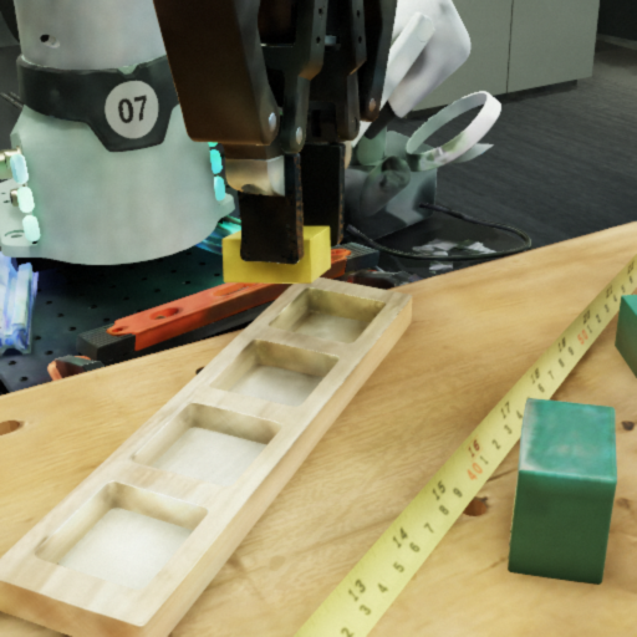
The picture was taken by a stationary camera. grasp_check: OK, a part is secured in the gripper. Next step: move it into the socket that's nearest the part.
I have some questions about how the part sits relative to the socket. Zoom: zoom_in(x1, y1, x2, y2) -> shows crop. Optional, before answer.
zoom_in(130, 190, 390, 450)
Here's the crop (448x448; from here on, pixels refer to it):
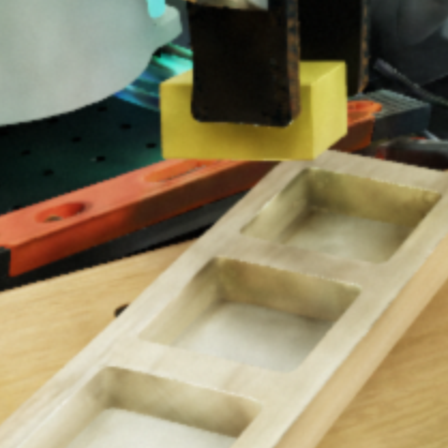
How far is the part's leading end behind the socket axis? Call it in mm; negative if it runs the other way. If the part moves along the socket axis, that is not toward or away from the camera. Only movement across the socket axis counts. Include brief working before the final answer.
Bottom at (257, 146), socket at (251, 311)
Gap along the axis ≈ 39.5 mm
Pushed straight in, it lands at (264, 309)
Its miss has a component of 1.8 px away from the viewer
Scale that way ≈ 2.3 px/mm
Offset = 1.8 / 2.3 = 0.8 mm
Answer: 0.8
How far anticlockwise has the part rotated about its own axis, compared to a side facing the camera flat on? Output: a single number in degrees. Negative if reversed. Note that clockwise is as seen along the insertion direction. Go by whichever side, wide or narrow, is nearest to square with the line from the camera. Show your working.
Across its bottom, its midline runs from (184, 146) to (331, 147)
Square to the camera, that would run from (180, 150) to (334, 142)
So it's rolled about 18° clockwise
Answer: -18
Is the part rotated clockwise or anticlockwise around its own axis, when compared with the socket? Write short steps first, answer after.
Across its bottom, its midline runs from (184, 146) to (331, 147)
Matched to the socket, that would run from (189, 143) to (327, 149)
So it's rolled about 10° anticlockwise
Answer: anticlockwise
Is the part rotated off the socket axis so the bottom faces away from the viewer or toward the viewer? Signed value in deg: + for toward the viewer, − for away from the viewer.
14
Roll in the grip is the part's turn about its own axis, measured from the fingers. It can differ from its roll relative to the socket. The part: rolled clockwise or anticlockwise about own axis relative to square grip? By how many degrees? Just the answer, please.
anticlockwise, 10 degrees
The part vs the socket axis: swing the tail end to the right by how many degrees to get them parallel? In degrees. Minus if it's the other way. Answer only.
1
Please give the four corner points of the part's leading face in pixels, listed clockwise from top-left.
(161, 159), (205, 133), (348, 134), (314, 161)
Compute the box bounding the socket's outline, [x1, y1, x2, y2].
[131, 256, 366, 374]
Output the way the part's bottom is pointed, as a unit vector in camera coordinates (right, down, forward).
[0.04, 0.97, 0.24]
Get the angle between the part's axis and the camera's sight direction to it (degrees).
79 degrees
